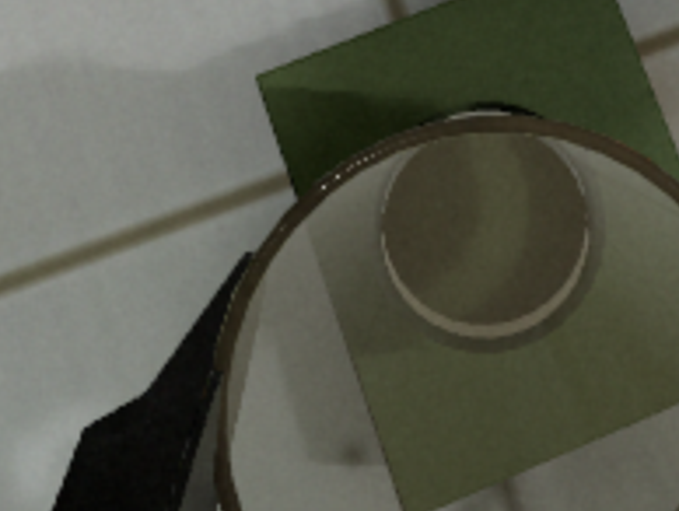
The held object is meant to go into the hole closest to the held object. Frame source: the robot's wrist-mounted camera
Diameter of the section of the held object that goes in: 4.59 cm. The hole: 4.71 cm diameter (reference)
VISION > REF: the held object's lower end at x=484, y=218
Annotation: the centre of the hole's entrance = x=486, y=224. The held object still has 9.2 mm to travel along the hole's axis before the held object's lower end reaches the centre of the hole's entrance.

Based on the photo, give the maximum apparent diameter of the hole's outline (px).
251
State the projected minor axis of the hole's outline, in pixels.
237
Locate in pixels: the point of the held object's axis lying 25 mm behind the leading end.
x=487, y=253
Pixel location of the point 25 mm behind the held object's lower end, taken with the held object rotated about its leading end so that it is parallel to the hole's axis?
x=487, y=236
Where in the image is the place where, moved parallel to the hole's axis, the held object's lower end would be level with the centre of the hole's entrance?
x=484, y=213
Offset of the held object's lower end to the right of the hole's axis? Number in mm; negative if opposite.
-0.4
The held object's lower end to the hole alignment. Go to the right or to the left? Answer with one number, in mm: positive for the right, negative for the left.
0.4
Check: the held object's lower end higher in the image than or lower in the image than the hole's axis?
higher
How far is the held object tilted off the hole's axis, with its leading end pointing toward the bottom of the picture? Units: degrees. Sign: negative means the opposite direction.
-6.4
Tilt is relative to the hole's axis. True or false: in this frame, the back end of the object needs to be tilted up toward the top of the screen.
True
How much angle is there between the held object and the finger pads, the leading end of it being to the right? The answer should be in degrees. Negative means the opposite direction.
-0.8
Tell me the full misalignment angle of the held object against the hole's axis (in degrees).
6.4
